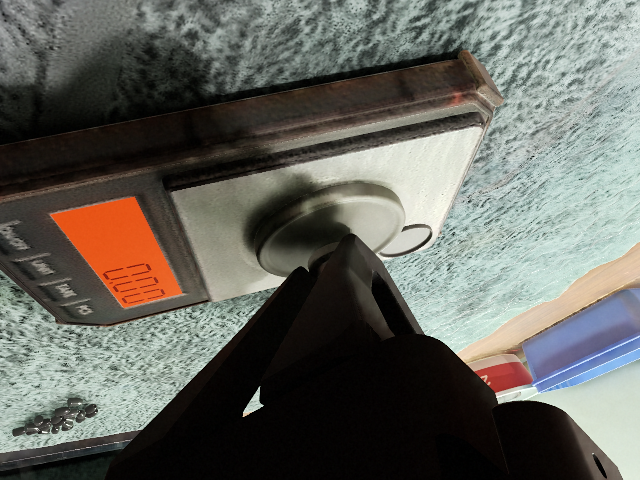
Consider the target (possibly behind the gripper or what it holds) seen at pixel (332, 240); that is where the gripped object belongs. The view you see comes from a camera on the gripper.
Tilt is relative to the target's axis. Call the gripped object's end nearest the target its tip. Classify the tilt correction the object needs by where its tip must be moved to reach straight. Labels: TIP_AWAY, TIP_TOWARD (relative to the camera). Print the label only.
TIP_TOWARD
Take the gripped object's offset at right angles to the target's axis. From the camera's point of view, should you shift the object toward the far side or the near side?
The near side
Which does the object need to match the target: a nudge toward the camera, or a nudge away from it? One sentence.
It needs a nudge toward the camera.
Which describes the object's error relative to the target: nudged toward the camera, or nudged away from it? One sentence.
It's nudged away from the camera.
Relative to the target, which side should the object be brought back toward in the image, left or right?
Right
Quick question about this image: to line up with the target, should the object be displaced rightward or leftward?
It should be displaced rightward.
